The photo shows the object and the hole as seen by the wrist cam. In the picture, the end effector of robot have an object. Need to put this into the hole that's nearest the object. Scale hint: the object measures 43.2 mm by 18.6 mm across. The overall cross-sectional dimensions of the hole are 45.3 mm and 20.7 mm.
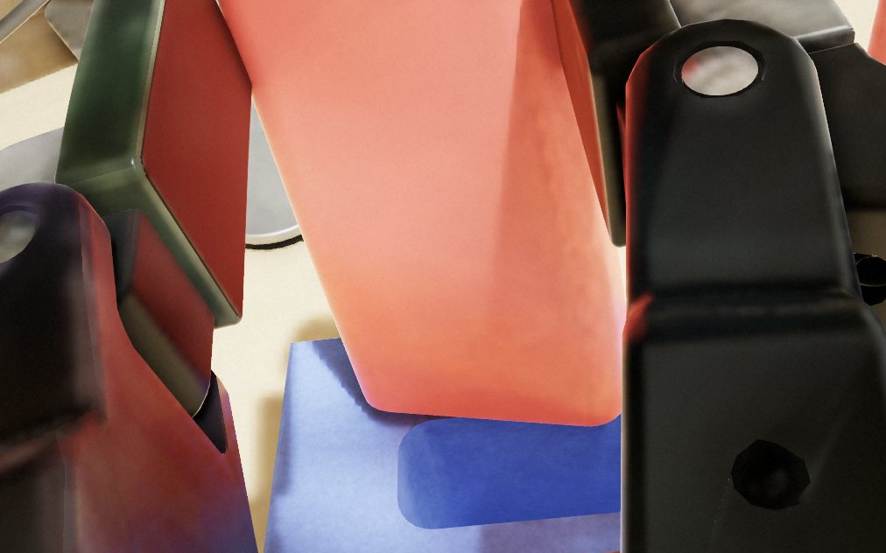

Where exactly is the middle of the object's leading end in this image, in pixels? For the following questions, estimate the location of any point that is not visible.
(495, 373)

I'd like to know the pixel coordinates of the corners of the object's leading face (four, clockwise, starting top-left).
(386, 325), (636, 335), (624, 430), (355, 411)

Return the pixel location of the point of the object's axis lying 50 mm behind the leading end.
(429, 127)

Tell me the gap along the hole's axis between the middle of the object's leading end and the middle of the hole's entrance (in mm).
8 mm

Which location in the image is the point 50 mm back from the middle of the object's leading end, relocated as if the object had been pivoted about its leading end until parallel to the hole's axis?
(455, 118)

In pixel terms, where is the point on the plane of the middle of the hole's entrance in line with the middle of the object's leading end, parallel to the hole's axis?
(500, 403)

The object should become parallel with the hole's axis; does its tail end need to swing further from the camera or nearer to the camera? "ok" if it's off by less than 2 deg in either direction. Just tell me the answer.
ok

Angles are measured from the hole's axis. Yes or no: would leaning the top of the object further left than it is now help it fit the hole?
no

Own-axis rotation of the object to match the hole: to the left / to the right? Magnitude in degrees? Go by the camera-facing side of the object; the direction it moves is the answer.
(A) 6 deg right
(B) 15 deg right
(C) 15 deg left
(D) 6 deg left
B

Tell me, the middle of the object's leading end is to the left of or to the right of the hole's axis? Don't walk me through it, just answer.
left

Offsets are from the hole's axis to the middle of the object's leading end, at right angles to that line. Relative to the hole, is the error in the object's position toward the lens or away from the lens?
Away from the lens

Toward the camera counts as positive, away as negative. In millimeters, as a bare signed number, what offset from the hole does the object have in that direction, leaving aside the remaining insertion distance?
-13

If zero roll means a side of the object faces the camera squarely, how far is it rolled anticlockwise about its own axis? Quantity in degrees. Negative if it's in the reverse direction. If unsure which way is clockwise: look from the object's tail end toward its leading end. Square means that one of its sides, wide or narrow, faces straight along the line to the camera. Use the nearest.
-23

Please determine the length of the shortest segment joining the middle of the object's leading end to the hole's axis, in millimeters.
13 mm

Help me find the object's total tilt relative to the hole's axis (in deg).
4 deg
